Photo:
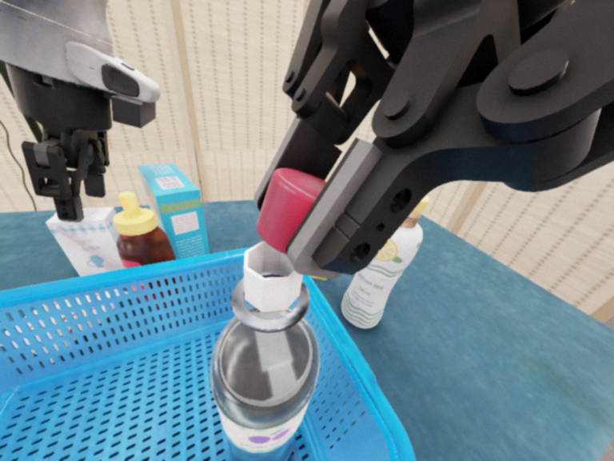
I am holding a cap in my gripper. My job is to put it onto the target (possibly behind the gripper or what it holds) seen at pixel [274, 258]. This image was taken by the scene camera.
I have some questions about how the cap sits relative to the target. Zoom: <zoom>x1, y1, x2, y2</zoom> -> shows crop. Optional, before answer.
<zoom>200, 170, 360, 330</zoom>
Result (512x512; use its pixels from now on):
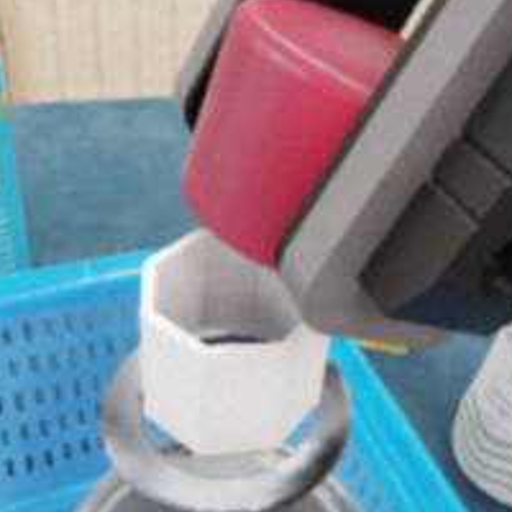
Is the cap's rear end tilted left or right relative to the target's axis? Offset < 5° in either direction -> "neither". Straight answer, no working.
right
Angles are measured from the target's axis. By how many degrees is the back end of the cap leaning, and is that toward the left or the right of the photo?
14°, toward the right.
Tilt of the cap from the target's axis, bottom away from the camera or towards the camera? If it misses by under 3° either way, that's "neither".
towards
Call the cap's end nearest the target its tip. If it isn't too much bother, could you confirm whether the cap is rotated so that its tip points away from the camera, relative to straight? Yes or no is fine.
No
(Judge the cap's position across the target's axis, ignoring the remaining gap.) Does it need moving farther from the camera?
No.
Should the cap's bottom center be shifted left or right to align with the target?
left
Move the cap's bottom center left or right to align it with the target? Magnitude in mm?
left, 6.9 mm
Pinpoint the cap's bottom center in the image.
(303, 209)
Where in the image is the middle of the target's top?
(238, 283)
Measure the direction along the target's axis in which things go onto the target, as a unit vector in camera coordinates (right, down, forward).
[-0.14, 0.83, 0.54]
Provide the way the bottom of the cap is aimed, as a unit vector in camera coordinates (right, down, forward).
[-0.37, 0.83, 0.42]
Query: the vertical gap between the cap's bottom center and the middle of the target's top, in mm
9.9 mm
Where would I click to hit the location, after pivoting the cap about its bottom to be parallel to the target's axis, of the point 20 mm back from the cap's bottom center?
(324, 49)
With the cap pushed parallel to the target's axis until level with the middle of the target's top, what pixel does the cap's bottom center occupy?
(295, 273)
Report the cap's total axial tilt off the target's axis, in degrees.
15°
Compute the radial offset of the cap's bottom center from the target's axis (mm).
7.5 mm
